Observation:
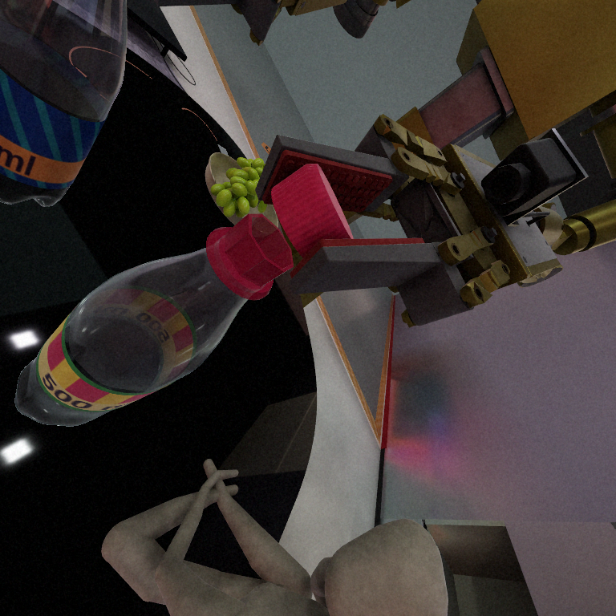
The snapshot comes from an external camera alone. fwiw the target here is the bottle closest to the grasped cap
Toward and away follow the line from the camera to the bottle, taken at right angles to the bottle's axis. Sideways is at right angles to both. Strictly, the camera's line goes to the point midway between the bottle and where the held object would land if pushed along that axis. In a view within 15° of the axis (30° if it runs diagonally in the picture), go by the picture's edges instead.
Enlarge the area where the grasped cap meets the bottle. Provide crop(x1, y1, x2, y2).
crop(210, 180, 350, 320)
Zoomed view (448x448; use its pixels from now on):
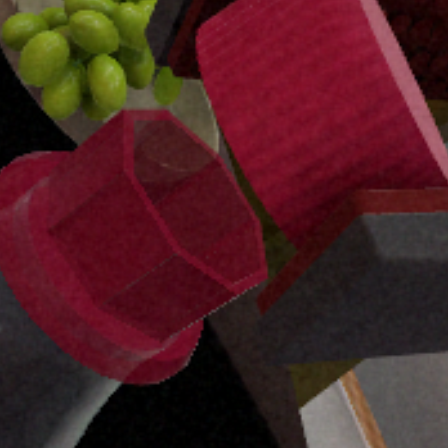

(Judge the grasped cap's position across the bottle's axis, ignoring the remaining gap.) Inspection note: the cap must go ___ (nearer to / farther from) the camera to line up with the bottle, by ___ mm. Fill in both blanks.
Nearer to, 2.2 mm

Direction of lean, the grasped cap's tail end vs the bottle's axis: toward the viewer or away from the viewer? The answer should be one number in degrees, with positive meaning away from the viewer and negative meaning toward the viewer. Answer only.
+4.8

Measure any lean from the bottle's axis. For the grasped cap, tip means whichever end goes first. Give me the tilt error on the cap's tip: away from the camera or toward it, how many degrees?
Toward the camera, 4.8°

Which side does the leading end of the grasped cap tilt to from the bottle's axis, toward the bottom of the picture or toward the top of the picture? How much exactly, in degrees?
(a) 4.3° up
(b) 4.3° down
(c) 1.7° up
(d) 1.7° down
a

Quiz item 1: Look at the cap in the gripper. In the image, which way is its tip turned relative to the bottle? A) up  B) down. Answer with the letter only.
A
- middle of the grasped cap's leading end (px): [279, 154]
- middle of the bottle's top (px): [200, 199]
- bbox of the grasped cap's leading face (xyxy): [195, 25, 344, 276]
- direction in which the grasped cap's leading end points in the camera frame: [-0.86, 0.38, 0.35]
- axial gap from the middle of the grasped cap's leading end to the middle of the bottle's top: 10.2 mm
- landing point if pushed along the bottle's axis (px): [212, 202]
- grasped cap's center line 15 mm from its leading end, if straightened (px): [391, 75]
